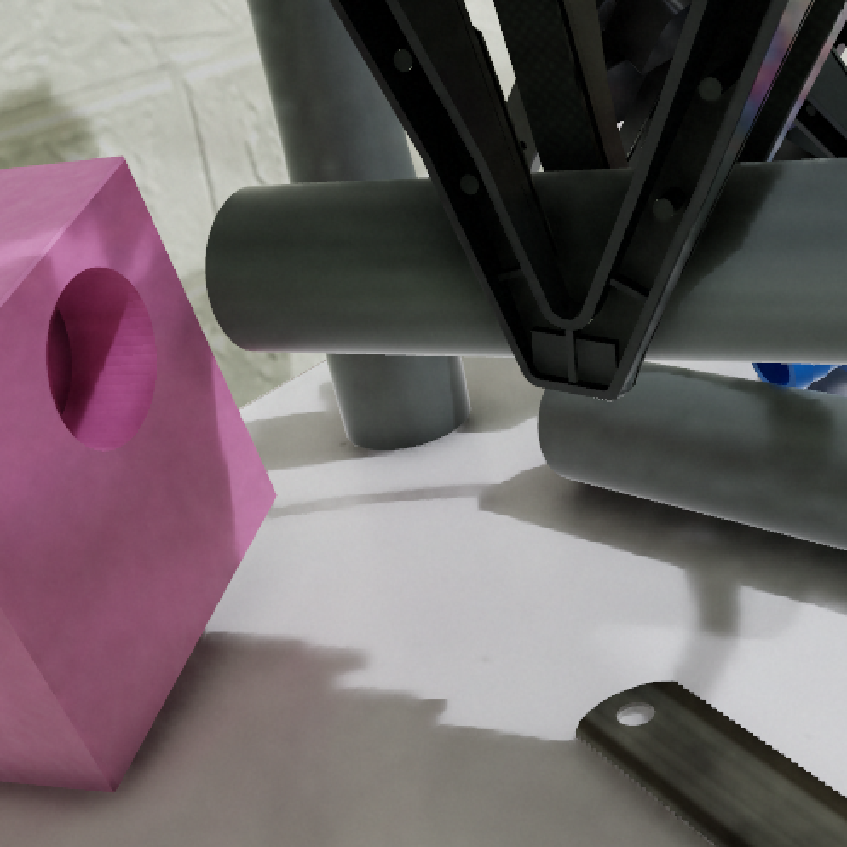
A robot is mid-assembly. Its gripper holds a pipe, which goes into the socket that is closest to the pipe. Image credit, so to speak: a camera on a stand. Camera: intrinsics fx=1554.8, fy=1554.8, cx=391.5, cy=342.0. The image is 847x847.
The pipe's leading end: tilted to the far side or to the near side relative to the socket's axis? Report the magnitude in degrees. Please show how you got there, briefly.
If it were straight, the pipe would be seen about 60° from end-on
It's seen about 54° from end-on
Its back end leans 60 - 54 = 6° to the near side, so its leading end points to the far side
Final answer: Far side, 6°
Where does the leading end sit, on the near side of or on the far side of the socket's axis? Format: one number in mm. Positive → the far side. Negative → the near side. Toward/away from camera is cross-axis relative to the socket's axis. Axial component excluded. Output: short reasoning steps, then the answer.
Leading end at (255, 268), socket at (104, 358)
Gap along the axis ≈ 26.9 mm
Pushed straight in, it lands at (115, 278)
Its miss has a component of 16.1 px to the far side
Scale that way ≈ 3.59 px/mm
Offset = 16.1 / 3.59 = 4.5 mm
Final answer: +4.5
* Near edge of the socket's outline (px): (46, 364)
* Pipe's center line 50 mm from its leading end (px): (539, 265)
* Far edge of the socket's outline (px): (156, 353)
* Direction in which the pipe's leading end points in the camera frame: [-0.86, -0.01, 0.52]
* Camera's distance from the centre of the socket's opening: 25.9 cm
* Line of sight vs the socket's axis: 54°
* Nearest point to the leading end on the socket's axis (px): (245, 352)
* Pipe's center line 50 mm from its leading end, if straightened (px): (552, 247)
